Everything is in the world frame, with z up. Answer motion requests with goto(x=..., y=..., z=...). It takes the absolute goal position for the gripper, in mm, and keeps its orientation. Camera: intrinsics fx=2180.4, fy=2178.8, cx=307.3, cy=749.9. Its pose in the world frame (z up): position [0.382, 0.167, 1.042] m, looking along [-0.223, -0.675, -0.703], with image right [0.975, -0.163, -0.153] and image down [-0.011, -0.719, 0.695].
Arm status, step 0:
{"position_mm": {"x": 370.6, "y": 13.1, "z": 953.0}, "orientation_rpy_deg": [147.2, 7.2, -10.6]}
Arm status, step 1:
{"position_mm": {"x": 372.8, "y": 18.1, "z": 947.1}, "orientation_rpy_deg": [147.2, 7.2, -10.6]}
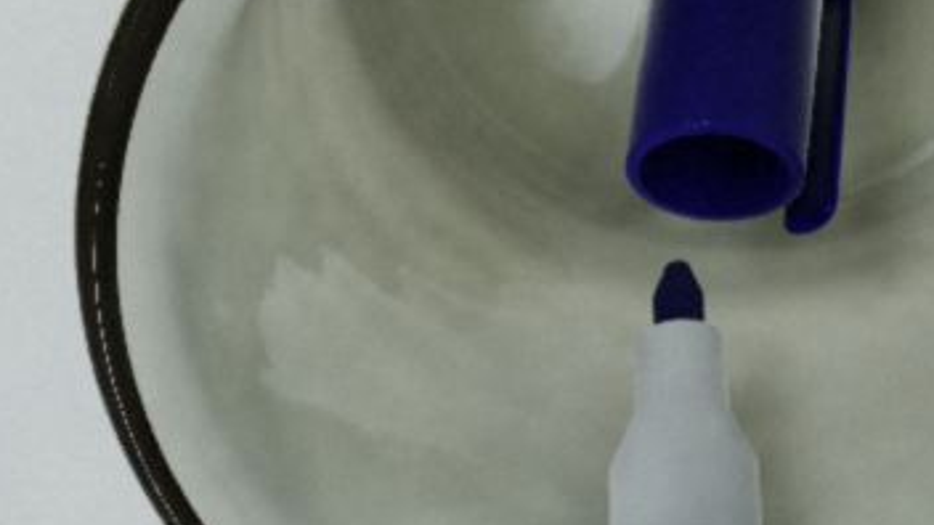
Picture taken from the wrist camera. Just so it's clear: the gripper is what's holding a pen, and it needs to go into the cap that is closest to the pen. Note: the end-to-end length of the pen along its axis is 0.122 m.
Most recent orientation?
[147.2, 7.2, -10.6]

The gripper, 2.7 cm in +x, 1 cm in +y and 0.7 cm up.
goto(x=399.8, y=28.1, z=954.1)

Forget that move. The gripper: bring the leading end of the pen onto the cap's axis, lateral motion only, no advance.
goto(x=375.1, y=18.1, z=947.4)
